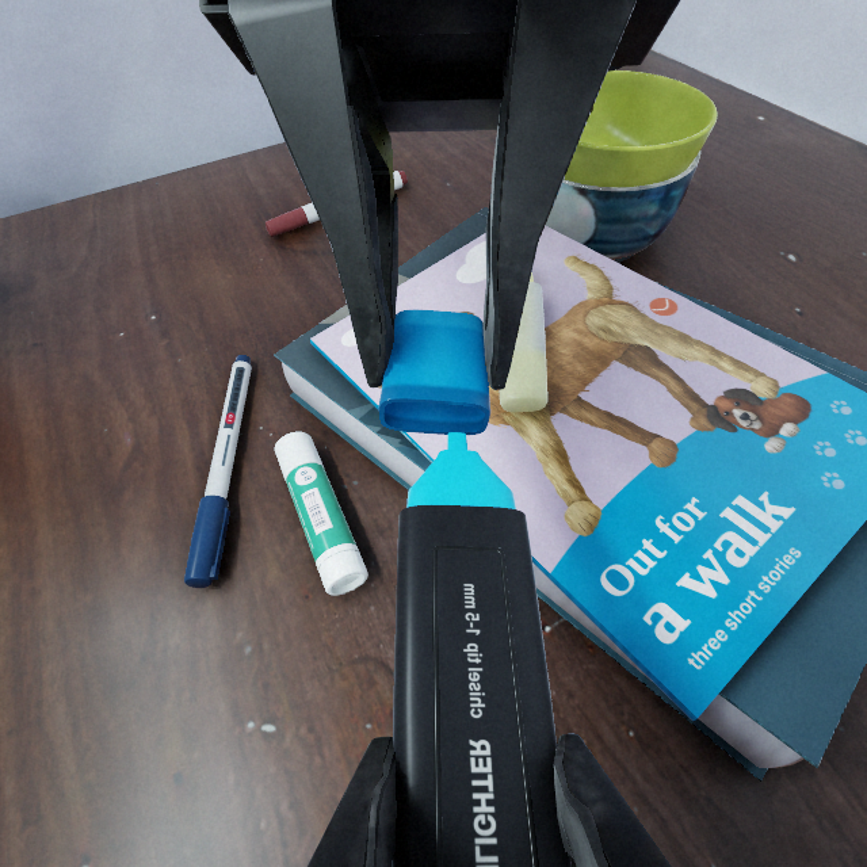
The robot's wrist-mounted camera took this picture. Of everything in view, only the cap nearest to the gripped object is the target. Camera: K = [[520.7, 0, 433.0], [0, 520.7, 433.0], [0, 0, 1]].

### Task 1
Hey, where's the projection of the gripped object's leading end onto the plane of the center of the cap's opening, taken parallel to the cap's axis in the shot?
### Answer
[456, 427]

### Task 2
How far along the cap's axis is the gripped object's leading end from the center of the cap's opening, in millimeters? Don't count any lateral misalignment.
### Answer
2 mm

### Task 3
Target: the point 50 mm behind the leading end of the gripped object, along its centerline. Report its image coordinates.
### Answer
[467, 639]

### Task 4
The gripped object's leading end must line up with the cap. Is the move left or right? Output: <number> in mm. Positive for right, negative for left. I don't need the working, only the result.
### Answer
-6

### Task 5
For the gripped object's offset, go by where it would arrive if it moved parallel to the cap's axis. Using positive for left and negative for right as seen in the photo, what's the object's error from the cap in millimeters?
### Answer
-6 mm

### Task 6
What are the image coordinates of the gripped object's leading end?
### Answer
[456, 433]

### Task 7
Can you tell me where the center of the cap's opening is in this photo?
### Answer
[434, 417]

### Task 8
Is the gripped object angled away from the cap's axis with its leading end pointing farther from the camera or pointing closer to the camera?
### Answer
Farther

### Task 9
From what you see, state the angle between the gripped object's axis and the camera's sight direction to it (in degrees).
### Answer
49 deg

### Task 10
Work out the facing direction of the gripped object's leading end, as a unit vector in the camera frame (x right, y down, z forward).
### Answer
[-0.01, -0.76, 0.65]

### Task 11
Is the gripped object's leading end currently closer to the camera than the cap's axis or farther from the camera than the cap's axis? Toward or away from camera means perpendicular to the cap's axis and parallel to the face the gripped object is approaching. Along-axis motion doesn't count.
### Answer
Farther

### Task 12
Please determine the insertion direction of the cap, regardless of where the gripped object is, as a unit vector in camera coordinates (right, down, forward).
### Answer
[0.04, -0.81, 0.58]

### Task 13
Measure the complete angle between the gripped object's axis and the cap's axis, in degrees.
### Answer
6 deg

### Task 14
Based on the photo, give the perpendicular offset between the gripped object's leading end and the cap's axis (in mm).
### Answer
7 mm
